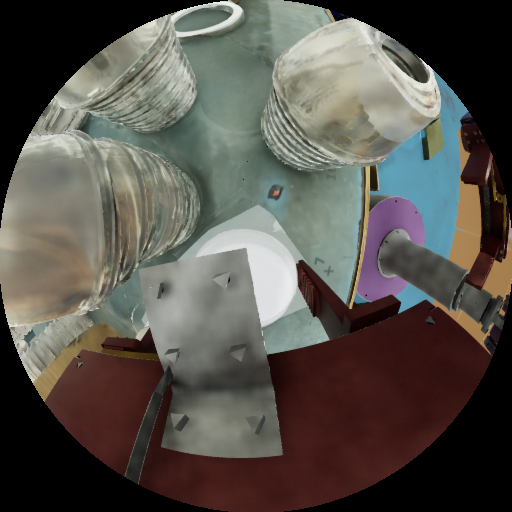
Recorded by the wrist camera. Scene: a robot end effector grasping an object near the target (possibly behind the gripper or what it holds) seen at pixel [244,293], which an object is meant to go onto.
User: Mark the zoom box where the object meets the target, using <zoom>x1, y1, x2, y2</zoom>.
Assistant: <zoom>130, 130, 360, 360</zoom>
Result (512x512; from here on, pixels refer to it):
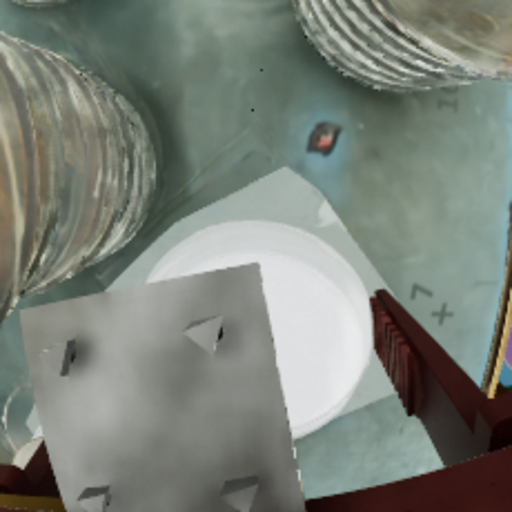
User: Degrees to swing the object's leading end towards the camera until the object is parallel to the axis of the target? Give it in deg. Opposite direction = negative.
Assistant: -2
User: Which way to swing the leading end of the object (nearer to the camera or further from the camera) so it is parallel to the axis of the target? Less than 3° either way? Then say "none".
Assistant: none
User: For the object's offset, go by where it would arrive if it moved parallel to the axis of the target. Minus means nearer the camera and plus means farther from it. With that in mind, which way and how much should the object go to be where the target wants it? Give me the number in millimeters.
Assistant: +13.4 mm
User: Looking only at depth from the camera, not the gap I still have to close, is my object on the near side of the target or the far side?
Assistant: It's on the near side.
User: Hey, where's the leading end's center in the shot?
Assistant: [254, 340]
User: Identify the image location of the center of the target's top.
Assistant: [254, 363]
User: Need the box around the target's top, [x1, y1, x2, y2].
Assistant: [144, 254, 365, 445]
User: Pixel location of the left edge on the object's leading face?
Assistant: [135, 334]
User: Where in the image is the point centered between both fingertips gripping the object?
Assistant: [252, 343]
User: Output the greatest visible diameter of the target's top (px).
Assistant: 221 px
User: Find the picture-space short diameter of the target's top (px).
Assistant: 191 px
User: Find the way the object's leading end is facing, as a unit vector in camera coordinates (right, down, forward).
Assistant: [-0.05, -0.35, 0.93]
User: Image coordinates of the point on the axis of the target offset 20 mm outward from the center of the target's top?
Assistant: [253, 393]
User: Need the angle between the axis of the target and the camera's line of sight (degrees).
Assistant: 31°
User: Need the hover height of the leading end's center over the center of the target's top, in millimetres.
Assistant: 6.8 mm
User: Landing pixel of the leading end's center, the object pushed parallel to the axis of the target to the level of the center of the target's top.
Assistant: [254, 332]
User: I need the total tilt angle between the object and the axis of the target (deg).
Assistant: 2°
